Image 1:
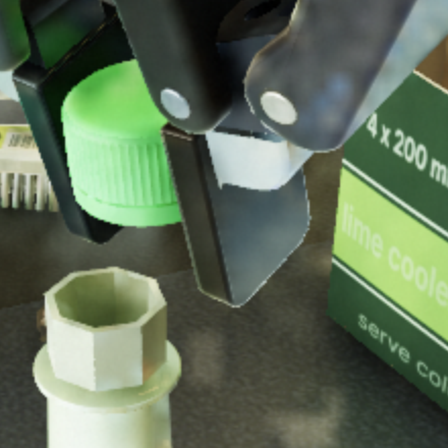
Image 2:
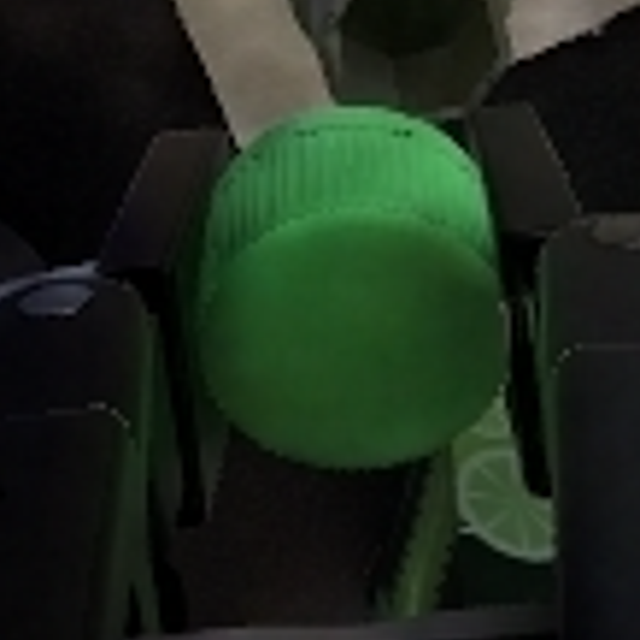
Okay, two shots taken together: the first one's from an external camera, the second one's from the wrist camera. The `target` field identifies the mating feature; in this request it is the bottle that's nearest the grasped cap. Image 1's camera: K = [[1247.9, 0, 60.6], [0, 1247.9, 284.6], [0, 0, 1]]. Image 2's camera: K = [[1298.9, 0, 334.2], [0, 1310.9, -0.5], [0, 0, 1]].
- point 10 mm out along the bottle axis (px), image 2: (420, 101)
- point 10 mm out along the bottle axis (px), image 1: (103, 248)
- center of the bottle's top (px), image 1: (104, 298)

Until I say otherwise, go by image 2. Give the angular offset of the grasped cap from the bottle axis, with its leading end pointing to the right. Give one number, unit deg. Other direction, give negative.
-0.9
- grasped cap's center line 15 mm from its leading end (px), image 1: (145, 98)
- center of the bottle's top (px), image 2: (413, 46)
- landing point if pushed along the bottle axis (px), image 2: (345, 88)
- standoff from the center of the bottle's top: 23.5 mm
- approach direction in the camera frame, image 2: [-0.02, -0.50, 0.87]

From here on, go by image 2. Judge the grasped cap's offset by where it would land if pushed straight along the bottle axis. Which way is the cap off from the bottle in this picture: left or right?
left

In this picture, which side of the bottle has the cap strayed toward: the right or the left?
It has strayed toward the left.
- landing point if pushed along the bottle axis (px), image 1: (153, 303)
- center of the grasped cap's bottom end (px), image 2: (351, 236)

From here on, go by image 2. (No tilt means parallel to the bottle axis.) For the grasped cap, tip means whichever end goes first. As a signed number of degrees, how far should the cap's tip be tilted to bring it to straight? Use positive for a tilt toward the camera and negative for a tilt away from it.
+7.3°

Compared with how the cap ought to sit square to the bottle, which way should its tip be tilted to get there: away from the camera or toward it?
Toward it
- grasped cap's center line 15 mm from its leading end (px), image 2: (357, 342)
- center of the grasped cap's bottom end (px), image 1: (154, 180)

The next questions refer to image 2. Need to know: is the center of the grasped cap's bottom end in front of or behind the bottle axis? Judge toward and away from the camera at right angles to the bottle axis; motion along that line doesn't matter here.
behind
